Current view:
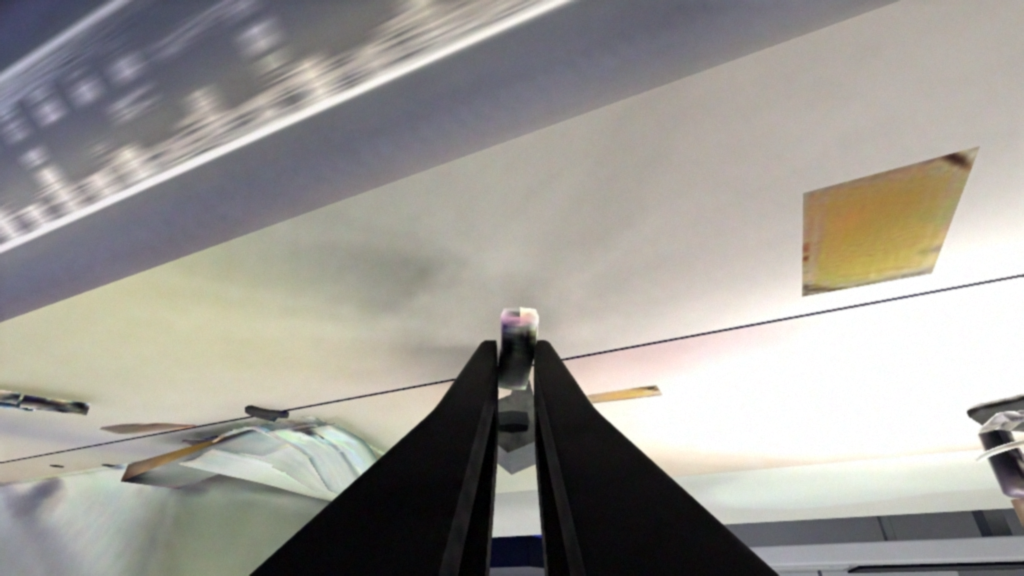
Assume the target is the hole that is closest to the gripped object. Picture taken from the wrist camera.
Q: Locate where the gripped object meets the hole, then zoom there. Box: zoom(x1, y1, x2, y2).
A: zoom(420, 320, 580, 480)
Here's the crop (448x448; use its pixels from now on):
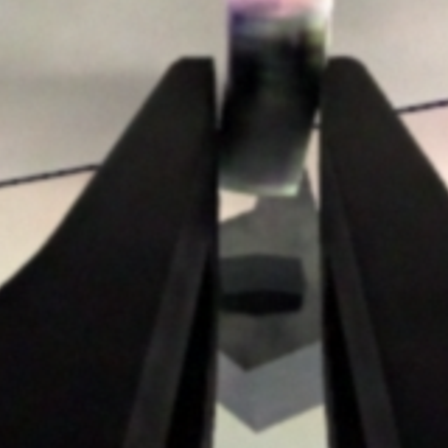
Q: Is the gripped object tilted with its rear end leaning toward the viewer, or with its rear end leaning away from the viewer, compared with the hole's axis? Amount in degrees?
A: Away, 8°
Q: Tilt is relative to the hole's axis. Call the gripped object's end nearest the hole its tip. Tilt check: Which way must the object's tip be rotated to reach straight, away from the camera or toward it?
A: The tip must be rotated 8° away from the camera.
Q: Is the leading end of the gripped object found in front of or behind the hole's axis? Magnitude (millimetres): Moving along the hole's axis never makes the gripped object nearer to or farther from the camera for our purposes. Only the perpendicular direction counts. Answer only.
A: Behind, 6.9 mm
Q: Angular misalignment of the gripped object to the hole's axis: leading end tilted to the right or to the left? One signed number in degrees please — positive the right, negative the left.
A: -6
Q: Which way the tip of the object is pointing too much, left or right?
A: It points too much to the left.
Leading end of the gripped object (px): (258, 171)
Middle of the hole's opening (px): (258, 284)
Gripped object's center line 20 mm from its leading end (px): (273, 38)
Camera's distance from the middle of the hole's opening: 13.1 cm
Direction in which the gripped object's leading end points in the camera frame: [-0.06, 0.63, 0.77]
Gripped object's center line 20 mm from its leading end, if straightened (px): (249, 73)
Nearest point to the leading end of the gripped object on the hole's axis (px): (254, 252)
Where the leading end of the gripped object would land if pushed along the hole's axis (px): (261, 207)
